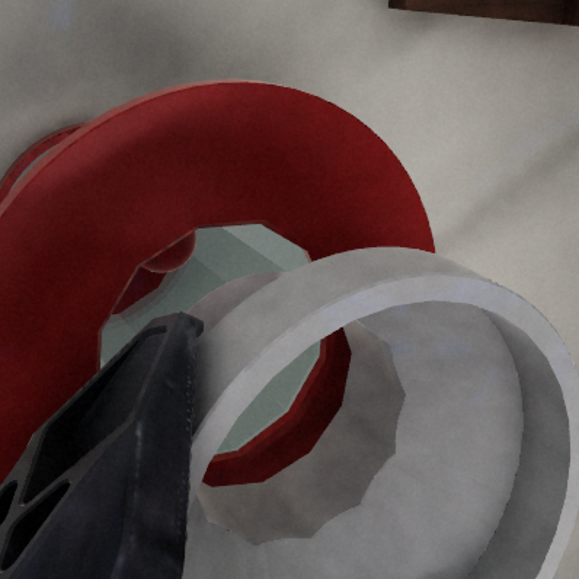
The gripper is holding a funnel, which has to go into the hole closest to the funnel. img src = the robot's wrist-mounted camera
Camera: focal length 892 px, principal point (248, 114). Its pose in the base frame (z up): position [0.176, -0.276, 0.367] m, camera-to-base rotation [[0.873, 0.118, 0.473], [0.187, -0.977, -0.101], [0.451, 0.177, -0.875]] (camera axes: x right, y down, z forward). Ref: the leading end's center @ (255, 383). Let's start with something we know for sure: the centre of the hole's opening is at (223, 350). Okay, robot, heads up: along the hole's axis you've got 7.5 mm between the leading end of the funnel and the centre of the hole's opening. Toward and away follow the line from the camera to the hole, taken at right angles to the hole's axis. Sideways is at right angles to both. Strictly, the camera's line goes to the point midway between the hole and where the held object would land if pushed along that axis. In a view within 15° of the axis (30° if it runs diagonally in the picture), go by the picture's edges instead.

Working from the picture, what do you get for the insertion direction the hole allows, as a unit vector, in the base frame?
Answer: [0.00, 0.00, -1.00]
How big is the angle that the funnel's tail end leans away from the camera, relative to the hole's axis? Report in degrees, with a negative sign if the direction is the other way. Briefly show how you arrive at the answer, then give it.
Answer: If it were straight, the funnel would be seen about 38° from end-on
It's seen about 37° from end-on
Its tail end leans 38 - 37 = 1° closer to the camera, so its leading end points farther from the camera
=> -1
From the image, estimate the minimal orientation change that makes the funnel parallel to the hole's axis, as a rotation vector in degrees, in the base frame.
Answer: [0, 1, 0]
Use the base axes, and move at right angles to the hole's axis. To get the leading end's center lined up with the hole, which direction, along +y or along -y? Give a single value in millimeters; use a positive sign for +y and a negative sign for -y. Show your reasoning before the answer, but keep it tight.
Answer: Move down in the image ≈ -0.2 mm, along [-0.61, -0.80, 0.00]
Move farther from the camera ≈ -3.7 mm, along [0.80, -0.61, 0.00]
y: -0.2 × -0.8 + -3.7 × -0.61 = 2.4 mm
=> +2.4
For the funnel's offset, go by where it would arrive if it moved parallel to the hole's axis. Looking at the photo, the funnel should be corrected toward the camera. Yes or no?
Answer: Yes
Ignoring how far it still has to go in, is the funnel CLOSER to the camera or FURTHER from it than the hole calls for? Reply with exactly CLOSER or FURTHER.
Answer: FURTHER
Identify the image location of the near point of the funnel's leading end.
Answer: (181, 312)
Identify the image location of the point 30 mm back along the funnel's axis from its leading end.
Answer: (355, 484)
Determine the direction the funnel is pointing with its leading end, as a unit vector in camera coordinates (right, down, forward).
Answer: [-0.43, -0.17, 0.89]
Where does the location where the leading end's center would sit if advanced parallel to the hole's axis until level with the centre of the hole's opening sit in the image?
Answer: (235, 363)
